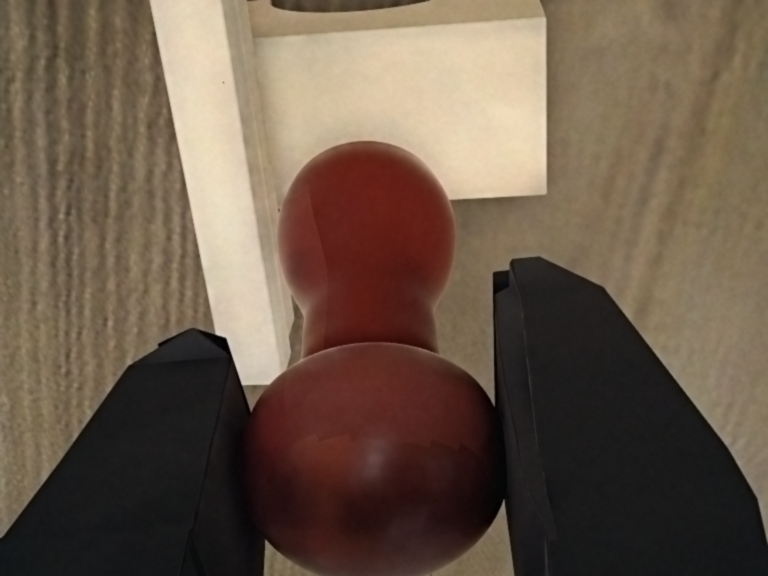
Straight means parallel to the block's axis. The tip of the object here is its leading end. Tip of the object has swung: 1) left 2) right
1
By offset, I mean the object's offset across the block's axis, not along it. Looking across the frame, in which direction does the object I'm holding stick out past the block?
To the left.
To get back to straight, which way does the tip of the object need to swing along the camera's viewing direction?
Away from the camera
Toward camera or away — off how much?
6 mm away from the camera.
